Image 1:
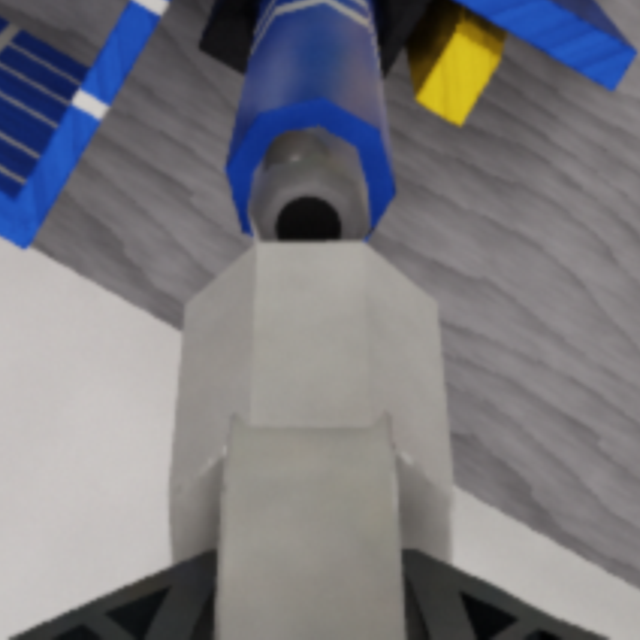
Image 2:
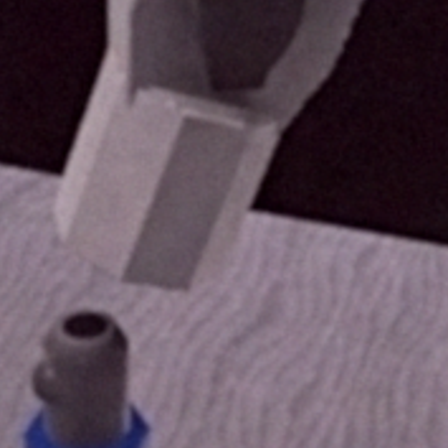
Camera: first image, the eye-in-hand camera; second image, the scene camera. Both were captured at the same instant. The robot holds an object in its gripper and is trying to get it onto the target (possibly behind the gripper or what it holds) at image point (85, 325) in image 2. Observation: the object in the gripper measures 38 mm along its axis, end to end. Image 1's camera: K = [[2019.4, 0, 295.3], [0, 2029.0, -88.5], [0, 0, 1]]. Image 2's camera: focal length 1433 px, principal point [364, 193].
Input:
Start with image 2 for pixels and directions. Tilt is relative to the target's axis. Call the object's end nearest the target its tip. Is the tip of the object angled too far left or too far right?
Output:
Too far left
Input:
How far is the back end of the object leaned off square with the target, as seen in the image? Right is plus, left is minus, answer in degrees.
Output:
18.6°
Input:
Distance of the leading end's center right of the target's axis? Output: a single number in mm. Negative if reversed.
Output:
5.0
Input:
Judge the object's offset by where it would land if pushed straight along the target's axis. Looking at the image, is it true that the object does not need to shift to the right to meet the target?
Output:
Yes
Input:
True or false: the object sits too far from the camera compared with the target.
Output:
True
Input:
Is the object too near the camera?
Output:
No
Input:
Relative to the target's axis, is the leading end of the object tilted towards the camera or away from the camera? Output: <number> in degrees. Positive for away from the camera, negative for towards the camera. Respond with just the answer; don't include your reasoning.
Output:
-3.7
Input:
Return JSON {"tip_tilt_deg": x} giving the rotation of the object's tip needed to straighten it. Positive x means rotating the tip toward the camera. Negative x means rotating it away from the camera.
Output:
{"tip_tilt_deg": -3.7}
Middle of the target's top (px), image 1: [308, 228]
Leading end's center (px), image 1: [311, 343]
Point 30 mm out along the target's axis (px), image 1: [302, 378]
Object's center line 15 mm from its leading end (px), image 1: [311, 505]
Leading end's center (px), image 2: [136, 243]
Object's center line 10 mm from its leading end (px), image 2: [171, 154]
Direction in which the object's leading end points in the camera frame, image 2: [-0.38, 0.85, 0.37]
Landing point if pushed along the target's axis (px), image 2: [136, 317]
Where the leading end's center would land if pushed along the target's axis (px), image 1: [312, 301]
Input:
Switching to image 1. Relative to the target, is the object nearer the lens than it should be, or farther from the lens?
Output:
Farther
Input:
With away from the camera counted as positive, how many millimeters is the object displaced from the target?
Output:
5.1 mm
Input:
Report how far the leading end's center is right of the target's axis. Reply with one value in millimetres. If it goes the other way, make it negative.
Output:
0.5
